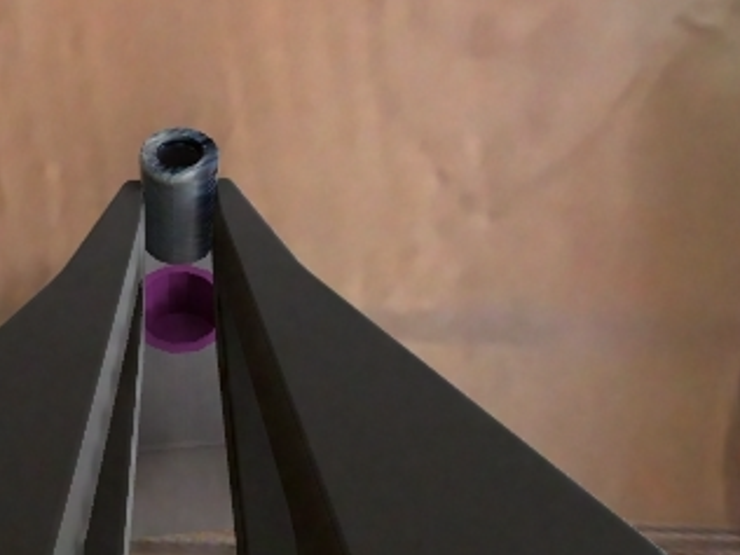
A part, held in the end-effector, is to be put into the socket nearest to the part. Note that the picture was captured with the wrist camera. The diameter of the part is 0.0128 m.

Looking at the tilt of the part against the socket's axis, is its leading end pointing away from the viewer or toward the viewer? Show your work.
Leading end at (178, 236)
10 mm back along its center line: (179, 192)
If it were straight, that would be at (179, 189)
The difference has a component of 2.5 px toward the viewer
At about 4.12 px/mm, that's 2.5 / 4.12 = 0.6 mm
Its tail end leans asin(0.6 / 10) = 3° that way, so its leading end points away from the viewer
So: away
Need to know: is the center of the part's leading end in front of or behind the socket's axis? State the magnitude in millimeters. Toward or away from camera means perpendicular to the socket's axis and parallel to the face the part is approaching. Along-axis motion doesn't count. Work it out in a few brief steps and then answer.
Leading end at (178, 236), socket at (180, 305)
Gap along the axis ≈ 20.4 mm
Pushed straight in, it lands at (178, 323)
Its miss has a component of 17.4 px toward the viewer
Scale that way ≈ 4.58 px/mm
Offset = 17.4 / 4.58 = 3.8 mm
So: in front, 3.8 mm
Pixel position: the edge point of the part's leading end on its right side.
(216, 236)
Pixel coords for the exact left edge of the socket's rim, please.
(137, 305)
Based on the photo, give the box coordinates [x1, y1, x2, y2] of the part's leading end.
[141, 209, 216, 267]
